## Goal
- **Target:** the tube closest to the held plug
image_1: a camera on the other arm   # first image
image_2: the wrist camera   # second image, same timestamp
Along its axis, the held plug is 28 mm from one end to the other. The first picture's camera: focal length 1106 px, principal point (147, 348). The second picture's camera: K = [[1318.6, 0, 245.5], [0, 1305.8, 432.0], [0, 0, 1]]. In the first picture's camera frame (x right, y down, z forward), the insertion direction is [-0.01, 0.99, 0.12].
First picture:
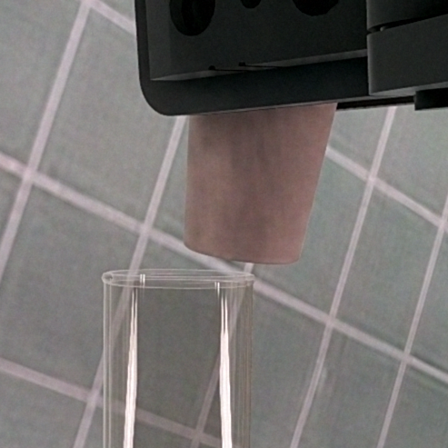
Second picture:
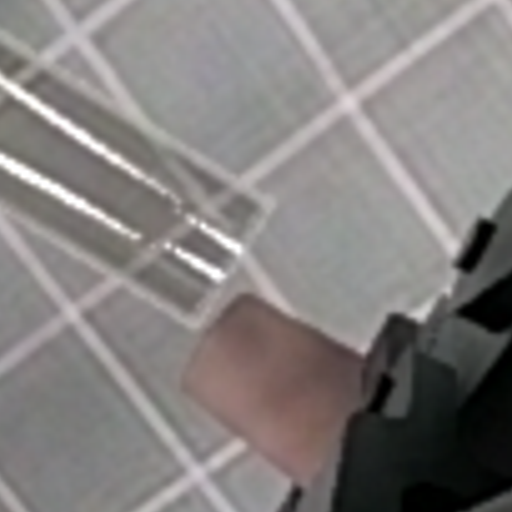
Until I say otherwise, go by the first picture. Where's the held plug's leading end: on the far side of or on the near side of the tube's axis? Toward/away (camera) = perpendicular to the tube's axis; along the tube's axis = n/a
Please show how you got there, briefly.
The first picture: leading end at (240, 253), tube at (178, 273)
The second picture: leading end at (212, 340), tube at (235, 266)
Let g be the gap along the axis, d the offset away from the first picture's camera, and s the offset to the right in the first picture
s ≈ 8.0 mm
In the first picture it looks 2.7 mm out along the axis: 1.0 g + 0.05 d = 2.7
In the second picture it looks 9.5 mm across the axis (down is positive): 0.59 d + 0.81 s = 9.5
Solving: g = 2.4 mm, d = 5.1 mm
Final answer: far side
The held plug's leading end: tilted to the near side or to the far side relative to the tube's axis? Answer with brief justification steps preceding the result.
If it were straight, the held plug would be seen about 88° from end-on
It's seen about 82° from end-on
Its rear end leans 88 - 82 = 6° to the near side, so its leading end points to the far side
Final answer: far side
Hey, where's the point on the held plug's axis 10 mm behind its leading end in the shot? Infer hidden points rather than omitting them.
(251, 177)
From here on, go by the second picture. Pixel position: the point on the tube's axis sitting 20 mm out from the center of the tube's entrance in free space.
(369, 349)
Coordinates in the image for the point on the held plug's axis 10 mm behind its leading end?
(277, 383)
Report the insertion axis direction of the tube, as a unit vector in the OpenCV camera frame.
[-0.85, -0.52, -0.07]
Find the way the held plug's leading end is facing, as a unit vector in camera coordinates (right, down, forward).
[-0.82, -0.56, 0.09]
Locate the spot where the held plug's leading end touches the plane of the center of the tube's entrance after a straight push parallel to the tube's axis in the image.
(195, 330)
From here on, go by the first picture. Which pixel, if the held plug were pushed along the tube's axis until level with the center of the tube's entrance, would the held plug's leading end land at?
(240, 272)
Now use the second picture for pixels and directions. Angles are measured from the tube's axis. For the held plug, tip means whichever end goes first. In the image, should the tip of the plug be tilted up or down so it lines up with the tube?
down
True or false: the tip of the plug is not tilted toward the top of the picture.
False
